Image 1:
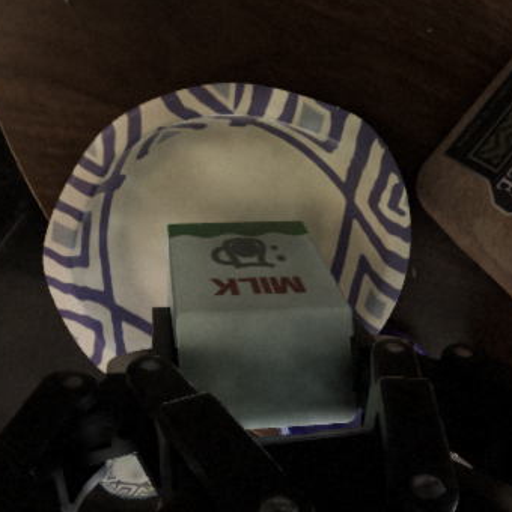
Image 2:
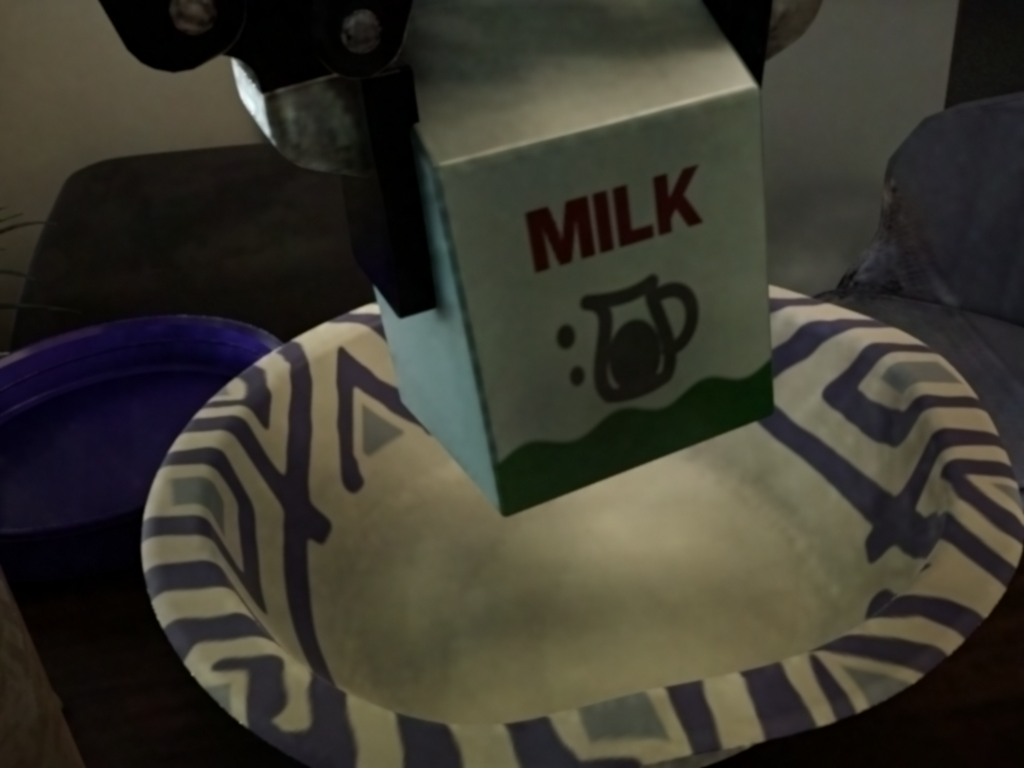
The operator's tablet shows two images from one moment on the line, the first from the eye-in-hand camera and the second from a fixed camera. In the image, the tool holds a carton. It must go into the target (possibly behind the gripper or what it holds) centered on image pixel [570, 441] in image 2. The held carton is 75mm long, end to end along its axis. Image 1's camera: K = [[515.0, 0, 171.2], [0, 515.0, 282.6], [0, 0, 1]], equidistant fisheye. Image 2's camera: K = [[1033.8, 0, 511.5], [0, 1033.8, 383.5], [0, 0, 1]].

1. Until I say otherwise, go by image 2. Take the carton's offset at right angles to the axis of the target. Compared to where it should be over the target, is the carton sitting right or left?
right
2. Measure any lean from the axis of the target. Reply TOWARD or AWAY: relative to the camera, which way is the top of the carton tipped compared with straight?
AWAY
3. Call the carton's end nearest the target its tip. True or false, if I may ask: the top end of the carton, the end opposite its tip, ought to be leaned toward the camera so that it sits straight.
True
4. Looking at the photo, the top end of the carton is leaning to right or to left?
left
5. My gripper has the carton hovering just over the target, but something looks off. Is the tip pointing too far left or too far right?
Too far right.
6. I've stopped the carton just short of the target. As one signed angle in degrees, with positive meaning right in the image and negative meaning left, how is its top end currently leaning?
-5°
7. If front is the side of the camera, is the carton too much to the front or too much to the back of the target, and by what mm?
Too much to the back, 2 mm.
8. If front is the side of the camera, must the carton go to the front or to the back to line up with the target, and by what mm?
To the front, 2 mm.
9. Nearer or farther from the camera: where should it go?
nearer
